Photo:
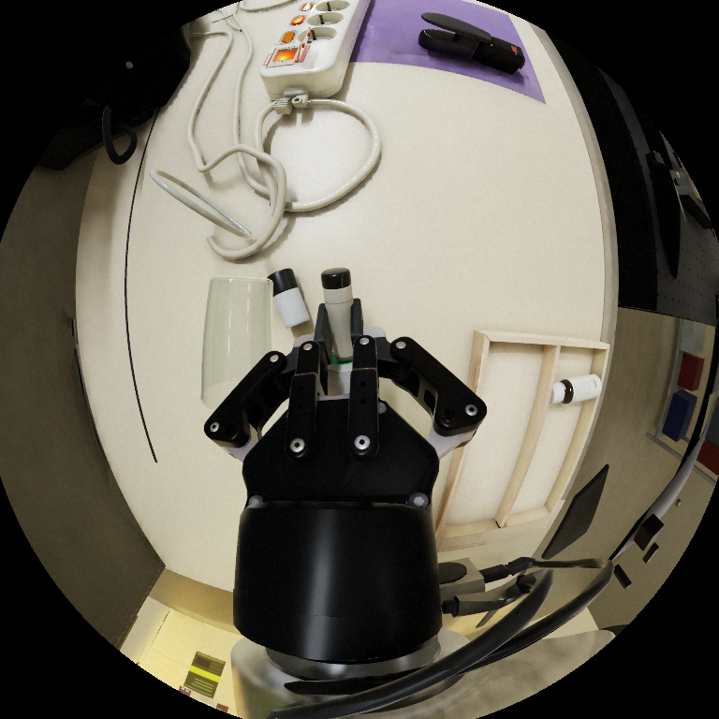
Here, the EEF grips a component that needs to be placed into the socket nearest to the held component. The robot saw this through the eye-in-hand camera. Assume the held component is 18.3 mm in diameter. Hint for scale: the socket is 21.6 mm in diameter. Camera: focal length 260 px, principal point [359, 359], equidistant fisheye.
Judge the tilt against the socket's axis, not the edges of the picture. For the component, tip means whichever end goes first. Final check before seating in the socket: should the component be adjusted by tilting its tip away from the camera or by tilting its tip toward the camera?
It should be adjusted by tilting its tip 2.3° toward the camera.
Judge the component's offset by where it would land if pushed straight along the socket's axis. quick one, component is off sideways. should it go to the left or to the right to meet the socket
to the left
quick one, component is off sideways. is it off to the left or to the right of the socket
to the right
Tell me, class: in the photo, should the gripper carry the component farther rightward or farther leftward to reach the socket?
It should carry it farther leftward.
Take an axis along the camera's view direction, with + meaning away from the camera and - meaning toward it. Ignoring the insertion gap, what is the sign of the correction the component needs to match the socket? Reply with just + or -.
+
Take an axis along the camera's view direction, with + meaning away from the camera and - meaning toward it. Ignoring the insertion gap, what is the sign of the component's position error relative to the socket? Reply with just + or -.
-
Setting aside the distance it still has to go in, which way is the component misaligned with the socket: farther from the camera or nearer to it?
Nearer
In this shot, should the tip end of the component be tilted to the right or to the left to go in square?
It should be tilted to the left.
